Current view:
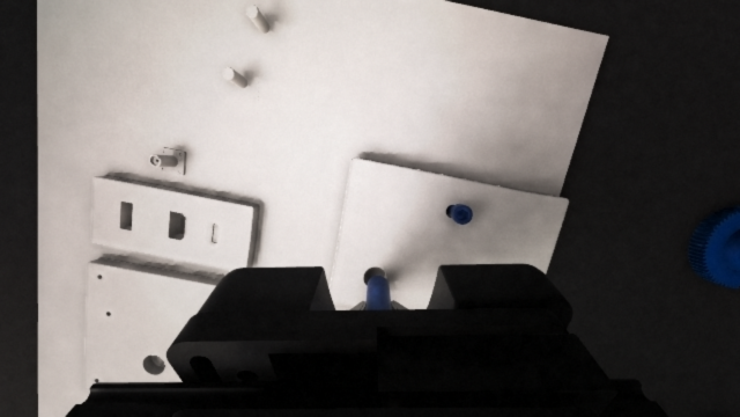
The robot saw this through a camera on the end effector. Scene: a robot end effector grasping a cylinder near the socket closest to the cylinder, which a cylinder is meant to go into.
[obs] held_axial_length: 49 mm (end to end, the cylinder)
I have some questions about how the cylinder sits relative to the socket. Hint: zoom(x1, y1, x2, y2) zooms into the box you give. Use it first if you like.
zoom(320, 230, 440, 350)
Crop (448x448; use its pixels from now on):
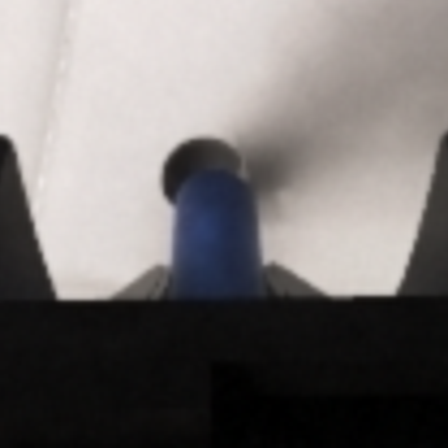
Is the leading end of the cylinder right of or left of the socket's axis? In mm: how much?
2 mm right
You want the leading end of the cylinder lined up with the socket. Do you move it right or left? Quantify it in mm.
2 mm left
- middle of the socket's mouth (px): (204,179)
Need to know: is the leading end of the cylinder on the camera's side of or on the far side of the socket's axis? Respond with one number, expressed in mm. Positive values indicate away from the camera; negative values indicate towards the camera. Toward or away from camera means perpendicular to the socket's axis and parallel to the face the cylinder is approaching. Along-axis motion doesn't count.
4
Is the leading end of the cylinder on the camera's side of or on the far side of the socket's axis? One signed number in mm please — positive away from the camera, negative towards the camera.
4
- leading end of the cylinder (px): (215,207)
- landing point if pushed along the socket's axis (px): (215,199)
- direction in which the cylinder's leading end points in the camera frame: [0.02, -0.17, 0.99]
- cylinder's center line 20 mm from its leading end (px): (216,261)
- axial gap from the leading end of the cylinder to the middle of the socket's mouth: 3 mm
